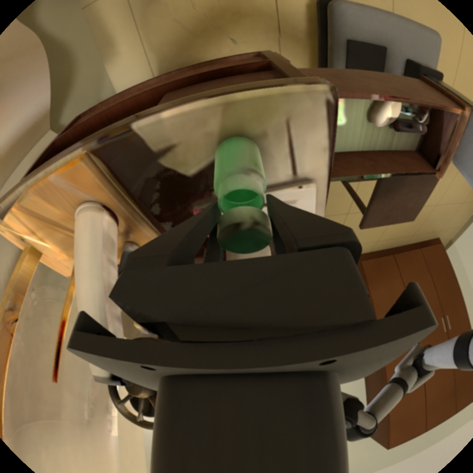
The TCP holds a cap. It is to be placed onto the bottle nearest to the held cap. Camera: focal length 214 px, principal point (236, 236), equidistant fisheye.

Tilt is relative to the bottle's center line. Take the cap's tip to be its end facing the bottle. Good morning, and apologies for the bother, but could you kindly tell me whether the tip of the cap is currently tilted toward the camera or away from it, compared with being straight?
Away

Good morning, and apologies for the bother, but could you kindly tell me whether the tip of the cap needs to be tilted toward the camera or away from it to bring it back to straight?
Toward

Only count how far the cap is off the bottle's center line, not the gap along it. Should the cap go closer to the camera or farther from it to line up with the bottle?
Closer

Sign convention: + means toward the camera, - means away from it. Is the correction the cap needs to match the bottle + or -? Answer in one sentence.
The correction is +.

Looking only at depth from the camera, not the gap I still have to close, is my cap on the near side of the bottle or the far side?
It's on the far side.
